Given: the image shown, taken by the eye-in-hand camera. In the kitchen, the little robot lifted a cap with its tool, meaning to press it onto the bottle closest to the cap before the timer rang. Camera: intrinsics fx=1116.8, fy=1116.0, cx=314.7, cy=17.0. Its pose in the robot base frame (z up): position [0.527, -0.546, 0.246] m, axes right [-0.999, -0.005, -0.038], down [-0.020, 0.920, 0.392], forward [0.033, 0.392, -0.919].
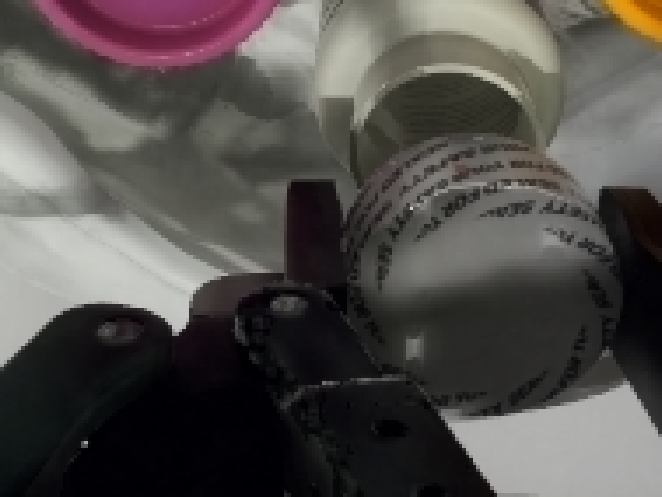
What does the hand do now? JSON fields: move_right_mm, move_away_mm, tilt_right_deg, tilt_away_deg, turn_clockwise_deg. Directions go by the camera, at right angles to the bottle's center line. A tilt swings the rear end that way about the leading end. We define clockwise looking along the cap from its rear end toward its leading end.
{"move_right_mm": -0.7, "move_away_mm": -4.8, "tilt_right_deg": -4, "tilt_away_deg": 0, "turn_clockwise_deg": 0}
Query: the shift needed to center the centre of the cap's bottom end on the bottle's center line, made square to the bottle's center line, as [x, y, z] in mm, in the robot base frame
[1.6, -4.6, 0.0]
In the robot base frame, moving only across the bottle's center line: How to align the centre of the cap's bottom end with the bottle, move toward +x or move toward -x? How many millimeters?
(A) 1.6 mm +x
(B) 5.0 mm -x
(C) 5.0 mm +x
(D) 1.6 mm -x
A
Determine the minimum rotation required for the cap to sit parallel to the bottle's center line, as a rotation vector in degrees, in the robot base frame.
[-1, 4, 0]
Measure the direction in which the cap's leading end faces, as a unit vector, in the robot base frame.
[0.07, 0.02, -1.00]
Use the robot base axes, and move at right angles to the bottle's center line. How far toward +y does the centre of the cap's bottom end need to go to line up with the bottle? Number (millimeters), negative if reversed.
-4.6
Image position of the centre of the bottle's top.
(447, 154)
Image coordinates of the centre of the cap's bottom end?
(463, 238)
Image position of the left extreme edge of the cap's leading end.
(344, 257)
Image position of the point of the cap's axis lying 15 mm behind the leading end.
(480, 297)
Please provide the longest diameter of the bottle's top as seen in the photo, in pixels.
199 px
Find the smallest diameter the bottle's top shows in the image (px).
171 px
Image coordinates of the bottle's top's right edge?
(547, 141)
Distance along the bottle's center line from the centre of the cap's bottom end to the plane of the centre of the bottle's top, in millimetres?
17.4 mm
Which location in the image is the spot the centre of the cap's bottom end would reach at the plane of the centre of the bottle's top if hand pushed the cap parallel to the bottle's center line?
(455, 178)
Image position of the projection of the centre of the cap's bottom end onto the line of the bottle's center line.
(455, 212)
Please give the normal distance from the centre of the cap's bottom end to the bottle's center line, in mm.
4.9 mm
